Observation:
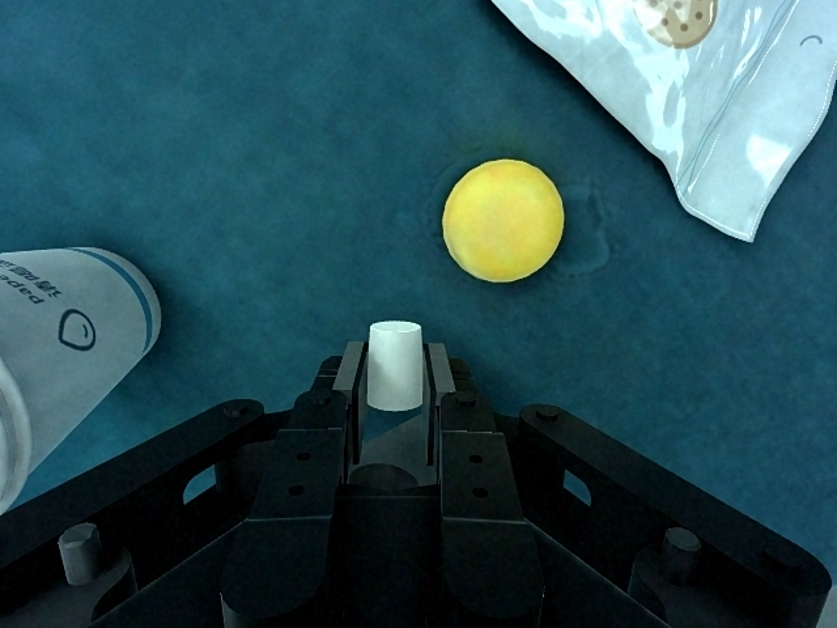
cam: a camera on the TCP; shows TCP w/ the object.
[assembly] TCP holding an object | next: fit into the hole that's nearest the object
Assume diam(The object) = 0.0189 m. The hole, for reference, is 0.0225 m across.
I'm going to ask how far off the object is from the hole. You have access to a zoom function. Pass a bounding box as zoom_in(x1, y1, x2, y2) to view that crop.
zoom_in(260, 260, 520, 520)
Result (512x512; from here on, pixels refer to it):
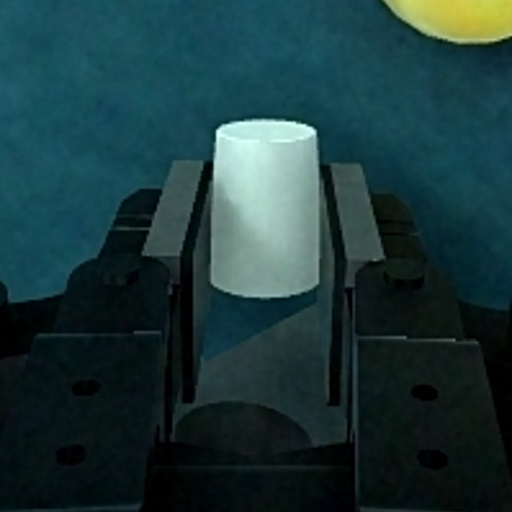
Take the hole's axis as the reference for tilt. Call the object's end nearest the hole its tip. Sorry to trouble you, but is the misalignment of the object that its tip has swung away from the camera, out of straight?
No
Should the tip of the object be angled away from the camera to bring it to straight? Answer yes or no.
yes
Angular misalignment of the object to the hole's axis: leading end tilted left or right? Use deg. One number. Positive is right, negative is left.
+9
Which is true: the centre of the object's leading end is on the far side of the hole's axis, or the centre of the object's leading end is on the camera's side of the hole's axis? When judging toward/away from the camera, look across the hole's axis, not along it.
far side
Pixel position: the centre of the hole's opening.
(243, 445)
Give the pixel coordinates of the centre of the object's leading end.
(264, 276)
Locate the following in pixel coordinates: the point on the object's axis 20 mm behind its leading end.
(266, 156)
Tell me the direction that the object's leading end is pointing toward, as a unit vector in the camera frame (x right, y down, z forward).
[-0.02, 0.98, 0.19]
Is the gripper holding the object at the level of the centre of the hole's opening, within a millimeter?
no
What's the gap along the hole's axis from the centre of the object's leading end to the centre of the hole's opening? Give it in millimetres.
21 mm
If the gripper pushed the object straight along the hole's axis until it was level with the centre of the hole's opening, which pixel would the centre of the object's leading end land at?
(245, 387)
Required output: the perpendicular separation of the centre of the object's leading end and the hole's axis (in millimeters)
15 mm
